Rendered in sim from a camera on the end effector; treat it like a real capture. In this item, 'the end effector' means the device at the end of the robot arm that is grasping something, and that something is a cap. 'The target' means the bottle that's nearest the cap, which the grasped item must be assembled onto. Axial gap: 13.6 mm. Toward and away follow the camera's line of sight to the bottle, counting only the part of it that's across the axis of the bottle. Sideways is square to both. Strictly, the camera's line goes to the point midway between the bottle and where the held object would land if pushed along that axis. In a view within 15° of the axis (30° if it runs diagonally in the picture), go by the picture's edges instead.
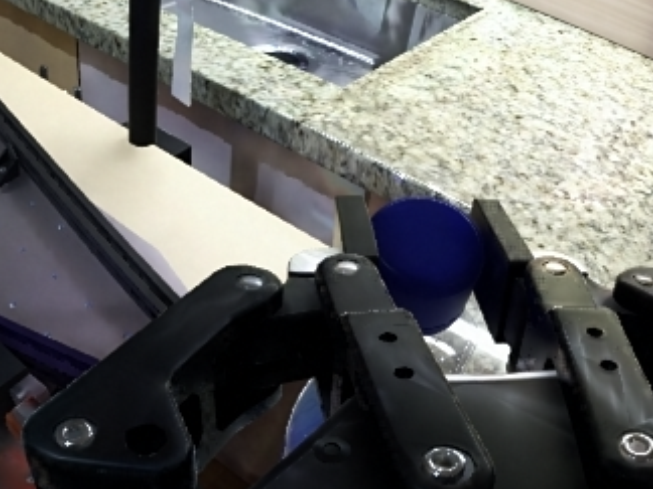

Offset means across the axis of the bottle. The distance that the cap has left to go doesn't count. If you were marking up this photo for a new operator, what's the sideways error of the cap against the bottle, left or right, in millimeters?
Left, 9.6 mm
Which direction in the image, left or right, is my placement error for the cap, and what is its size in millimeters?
Left, 9.6 mm
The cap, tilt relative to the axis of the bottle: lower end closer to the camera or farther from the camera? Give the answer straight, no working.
farther
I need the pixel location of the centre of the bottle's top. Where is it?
[435, 327]
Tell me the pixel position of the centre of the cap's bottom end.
[412, 288]
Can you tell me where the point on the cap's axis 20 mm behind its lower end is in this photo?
[425, 243]
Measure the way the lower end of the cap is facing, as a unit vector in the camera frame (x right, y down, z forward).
[-0.04, 0.69, 0.73]
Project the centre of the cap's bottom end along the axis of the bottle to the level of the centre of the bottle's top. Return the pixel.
[401, 322]
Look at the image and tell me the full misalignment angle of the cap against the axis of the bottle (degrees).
12°
